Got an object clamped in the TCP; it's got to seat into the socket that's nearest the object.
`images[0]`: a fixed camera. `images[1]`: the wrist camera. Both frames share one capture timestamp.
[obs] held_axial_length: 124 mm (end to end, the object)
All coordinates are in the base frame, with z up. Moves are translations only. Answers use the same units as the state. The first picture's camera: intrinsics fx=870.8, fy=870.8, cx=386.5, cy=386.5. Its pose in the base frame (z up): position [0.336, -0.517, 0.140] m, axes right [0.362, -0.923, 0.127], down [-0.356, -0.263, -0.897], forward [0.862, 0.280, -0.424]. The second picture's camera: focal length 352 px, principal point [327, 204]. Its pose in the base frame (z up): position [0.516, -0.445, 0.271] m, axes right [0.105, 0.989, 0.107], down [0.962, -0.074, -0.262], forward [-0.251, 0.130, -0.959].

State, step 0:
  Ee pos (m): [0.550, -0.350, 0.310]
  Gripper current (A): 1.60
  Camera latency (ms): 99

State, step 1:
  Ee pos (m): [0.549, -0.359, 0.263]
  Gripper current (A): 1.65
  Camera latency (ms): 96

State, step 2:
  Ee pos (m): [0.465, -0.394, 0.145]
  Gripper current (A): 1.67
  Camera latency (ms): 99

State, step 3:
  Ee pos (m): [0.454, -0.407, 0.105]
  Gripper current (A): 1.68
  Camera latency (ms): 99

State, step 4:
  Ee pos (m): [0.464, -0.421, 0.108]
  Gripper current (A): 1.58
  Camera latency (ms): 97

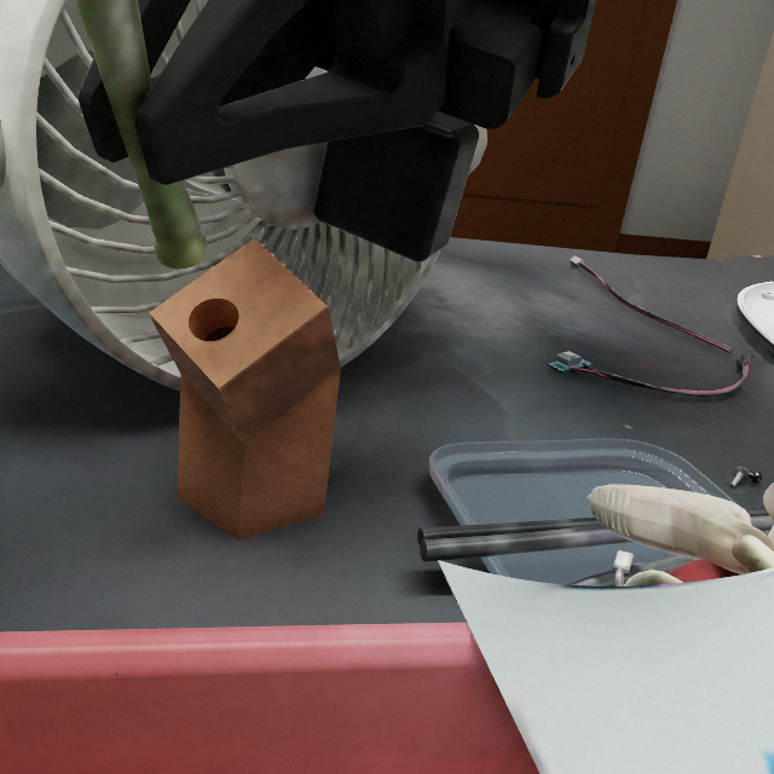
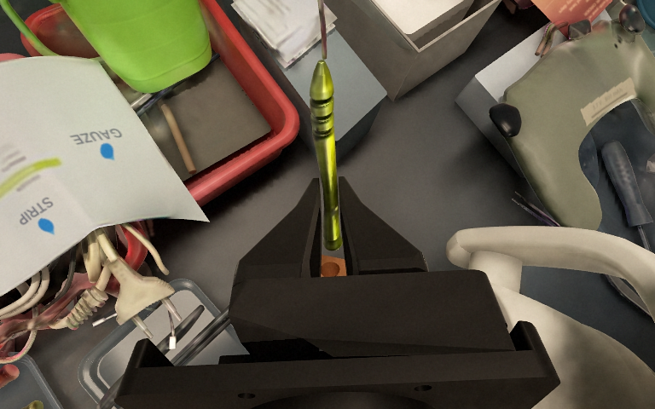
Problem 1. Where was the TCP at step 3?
[0.454, -0.407, 0.105]
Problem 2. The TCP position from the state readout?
[0.464, -0.421, 0.108]
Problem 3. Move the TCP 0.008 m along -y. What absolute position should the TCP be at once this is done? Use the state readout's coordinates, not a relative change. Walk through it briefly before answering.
Now at [0.464, -0.421, 0.108]
Move by [0.000, -0.008, 0.000]
x: 0.464 + 0.000 = 0.464
y: -0.421 - 0.008 = -0.429
z: 0.108 + 0.000 = 0.108
=> [0.464, -0.429, 0.108]
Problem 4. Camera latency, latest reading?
97 ms
